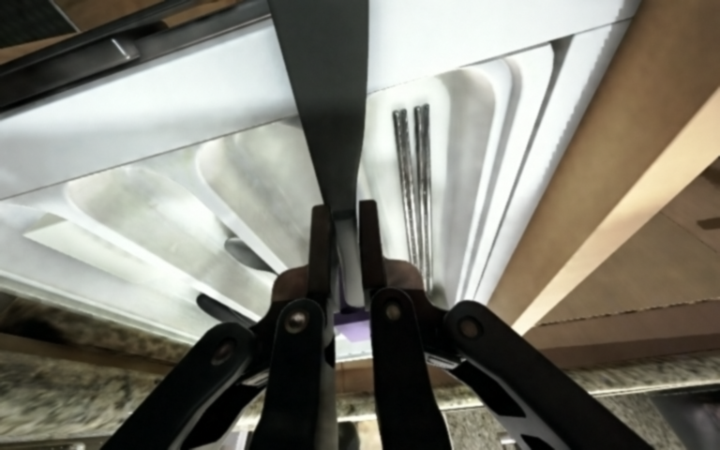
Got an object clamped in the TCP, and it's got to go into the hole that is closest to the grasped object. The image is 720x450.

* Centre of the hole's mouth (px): [351, 309]
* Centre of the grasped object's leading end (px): [359, 304]

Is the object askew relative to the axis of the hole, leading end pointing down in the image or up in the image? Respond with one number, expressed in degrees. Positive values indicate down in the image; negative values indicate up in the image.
-2.7
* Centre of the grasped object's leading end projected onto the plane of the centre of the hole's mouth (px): [362, 309]

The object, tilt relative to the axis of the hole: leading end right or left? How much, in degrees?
Left, 11.2°

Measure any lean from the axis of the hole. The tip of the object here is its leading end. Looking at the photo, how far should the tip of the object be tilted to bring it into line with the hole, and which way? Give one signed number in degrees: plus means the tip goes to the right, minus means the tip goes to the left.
11.2°
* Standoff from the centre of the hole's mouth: 0.009 m
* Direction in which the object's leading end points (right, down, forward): [0.05, 0.61, 0.79]

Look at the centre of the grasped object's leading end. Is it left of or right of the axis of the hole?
Right

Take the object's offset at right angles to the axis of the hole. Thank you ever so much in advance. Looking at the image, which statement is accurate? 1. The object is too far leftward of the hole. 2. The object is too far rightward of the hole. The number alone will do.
2
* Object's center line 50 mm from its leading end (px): [355, 278]
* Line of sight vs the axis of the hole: 25.4°
